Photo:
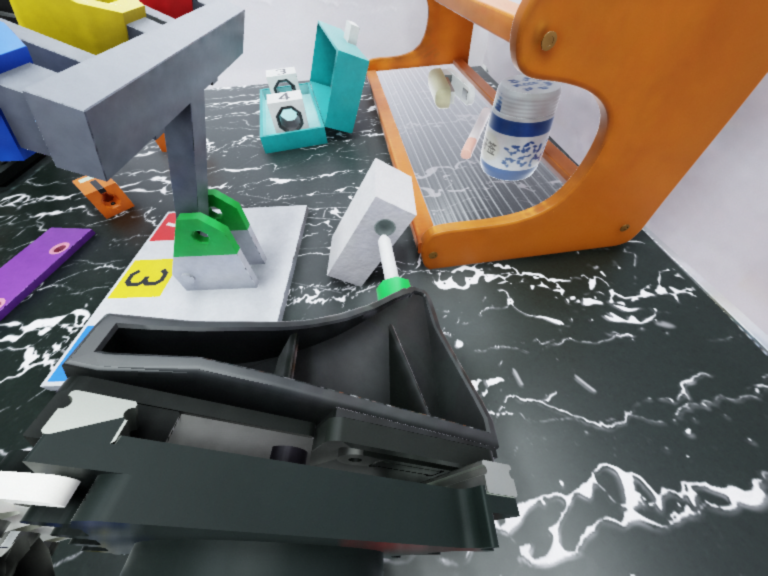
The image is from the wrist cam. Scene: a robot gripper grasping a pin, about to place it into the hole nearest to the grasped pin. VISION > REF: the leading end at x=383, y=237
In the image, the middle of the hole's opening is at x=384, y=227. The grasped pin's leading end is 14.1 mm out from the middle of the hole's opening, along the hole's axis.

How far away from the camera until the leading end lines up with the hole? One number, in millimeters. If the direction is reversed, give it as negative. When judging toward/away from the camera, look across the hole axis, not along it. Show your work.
Leading end at x=383, y=237, hole at x=384, y=227
Gap along the axis ≈ 14.1 mm
Pushed straight in, it lands at x=383, y=223
Its miss has a component of 4.9 px closer to the camera
Scale that way ≈ 1.19 px/mm
Offset = 4.9 / 1.19 = 4.1 mm
Answer: 4.1
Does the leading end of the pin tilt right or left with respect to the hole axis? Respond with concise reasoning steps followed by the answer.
Leading end at x=383, y=237
30 mm back along its center line: x=390, y=271
If it were straight, that would be at x=384, y=271
The difference has a component of 6.2 px right
At about 1.75 px/mm, that's 6.2 / 1.75 = 3.5 mm
Its back end leans asin(3.5 / 30) = 7° that way, so its leading end points left
Answer: left
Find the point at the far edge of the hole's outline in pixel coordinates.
x=385, y=235
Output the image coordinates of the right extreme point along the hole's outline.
x=394, y=227
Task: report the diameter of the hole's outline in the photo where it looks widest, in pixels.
19 px
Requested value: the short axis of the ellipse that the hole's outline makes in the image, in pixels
15 px
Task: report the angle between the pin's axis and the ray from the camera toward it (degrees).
41°
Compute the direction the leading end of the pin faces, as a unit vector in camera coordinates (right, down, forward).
[-0.13, -0.76, 0.63]
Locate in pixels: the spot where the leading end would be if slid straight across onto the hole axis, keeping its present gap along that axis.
x=385, y=241
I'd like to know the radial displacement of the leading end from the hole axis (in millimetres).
4.3 mm
